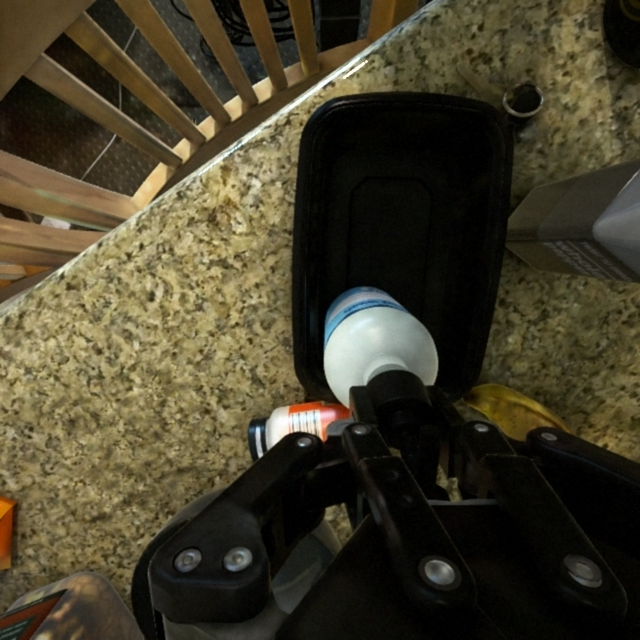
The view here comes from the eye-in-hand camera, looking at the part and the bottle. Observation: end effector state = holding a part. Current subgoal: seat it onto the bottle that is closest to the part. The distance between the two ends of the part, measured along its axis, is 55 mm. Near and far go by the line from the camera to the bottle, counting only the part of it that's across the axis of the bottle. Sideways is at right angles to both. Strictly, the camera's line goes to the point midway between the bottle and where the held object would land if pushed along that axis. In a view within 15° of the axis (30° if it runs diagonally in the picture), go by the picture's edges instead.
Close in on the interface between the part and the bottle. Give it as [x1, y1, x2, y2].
[270, 300, 510, 540]
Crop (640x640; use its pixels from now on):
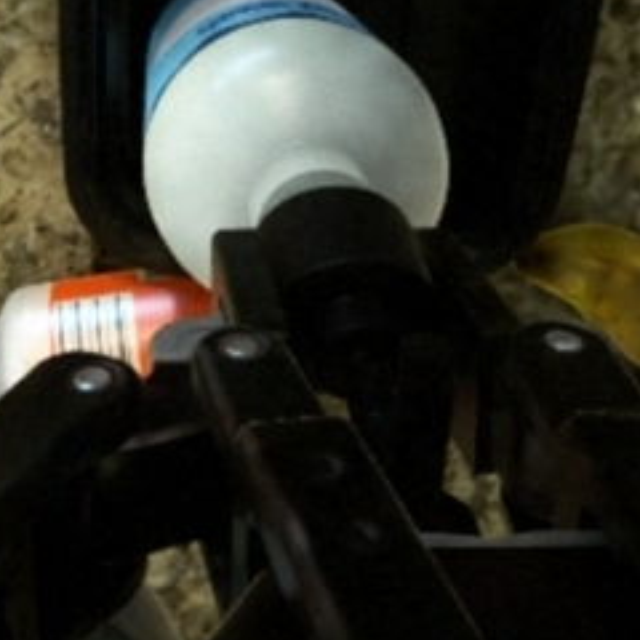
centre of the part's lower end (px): (330, 250)

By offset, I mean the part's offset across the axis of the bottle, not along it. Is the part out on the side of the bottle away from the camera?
No
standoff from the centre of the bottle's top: 17 mm

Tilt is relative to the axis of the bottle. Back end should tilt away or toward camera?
toward

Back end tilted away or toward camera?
away
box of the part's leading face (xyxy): [247, 183, 413, 312]
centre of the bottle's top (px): (321, 231)
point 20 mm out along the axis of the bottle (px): (342, 277)
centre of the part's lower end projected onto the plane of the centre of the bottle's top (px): (313, 213)
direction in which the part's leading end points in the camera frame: [-0.01, -0.48, 0.88]
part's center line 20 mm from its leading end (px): (354, 338)
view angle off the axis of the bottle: 24 degrees
